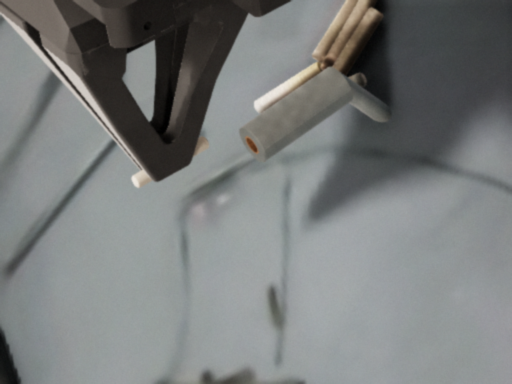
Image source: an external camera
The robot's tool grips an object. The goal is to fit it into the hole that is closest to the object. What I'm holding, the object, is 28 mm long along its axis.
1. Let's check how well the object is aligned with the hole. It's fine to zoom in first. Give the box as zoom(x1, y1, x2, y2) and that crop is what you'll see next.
zoom(110, 70, 290, 250)
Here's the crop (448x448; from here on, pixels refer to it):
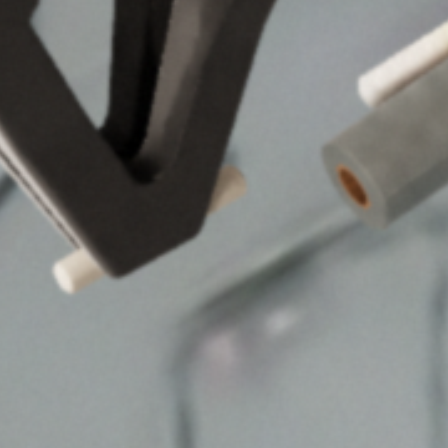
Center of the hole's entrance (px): (353, 187)
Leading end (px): (238, 178)
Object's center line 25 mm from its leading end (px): (81, 268)
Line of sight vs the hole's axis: 72°
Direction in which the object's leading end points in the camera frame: [0.80, -0.47, 0.37]
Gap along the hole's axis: 12.6 mm
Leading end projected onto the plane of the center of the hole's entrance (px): (314, 126)
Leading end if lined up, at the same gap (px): (278, 239)
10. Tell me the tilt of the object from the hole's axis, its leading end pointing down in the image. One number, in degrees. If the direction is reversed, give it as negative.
+4
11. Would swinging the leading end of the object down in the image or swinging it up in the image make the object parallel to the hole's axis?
Up
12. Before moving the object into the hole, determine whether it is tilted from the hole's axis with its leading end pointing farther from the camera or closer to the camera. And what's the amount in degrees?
Farther, 4°
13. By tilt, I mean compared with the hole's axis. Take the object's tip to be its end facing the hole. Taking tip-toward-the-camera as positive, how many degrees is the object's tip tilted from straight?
-4 degrees
